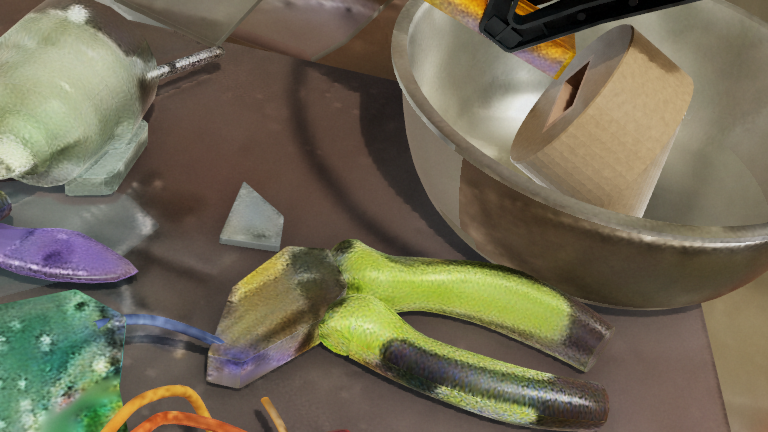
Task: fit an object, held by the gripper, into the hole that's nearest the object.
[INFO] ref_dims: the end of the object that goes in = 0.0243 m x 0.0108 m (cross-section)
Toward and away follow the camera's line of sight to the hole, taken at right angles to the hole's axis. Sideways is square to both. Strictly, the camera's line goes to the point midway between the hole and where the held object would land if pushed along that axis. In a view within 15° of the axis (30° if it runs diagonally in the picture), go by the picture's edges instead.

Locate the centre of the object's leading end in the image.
(568, 56)
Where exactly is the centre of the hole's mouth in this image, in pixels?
(568, 92)
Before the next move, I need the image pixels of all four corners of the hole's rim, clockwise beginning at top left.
(565, 81), (590, 60), (572, 105), (546, 126)
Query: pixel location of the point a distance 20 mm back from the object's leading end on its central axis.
(518, 25)
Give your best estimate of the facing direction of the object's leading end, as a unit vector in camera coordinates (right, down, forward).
[0.86, 0.51, 0.11]
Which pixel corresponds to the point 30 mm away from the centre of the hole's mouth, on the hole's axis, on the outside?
(502, 36)
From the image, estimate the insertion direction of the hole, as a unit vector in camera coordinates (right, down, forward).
[0.77, 0.61, 0.19]
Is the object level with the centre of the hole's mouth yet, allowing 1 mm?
no
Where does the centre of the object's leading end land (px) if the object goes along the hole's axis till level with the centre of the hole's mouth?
(584, 70)
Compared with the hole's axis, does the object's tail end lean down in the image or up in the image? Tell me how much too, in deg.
8.4° down
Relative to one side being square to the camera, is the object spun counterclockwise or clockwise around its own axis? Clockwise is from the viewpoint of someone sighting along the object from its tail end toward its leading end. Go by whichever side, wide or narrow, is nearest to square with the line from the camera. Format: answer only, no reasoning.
clockwise
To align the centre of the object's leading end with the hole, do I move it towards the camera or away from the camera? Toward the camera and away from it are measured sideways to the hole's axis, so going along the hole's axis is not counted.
towards
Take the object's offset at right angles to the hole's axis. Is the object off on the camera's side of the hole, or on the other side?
the other side
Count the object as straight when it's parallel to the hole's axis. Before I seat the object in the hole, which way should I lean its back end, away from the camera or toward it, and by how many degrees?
Toward the camera, by 2.6 degrees.
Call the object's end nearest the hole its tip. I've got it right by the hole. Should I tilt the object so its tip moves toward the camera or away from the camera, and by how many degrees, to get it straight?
Tip away from the camera, 2.6°
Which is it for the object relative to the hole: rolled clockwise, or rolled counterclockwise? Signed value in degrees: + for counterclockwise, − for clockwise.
16.8
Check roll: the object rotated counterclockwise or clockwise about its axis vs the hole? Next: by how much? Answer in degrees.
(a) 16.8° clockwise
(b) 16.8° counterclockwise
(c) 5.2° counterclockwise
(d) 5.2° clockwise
b
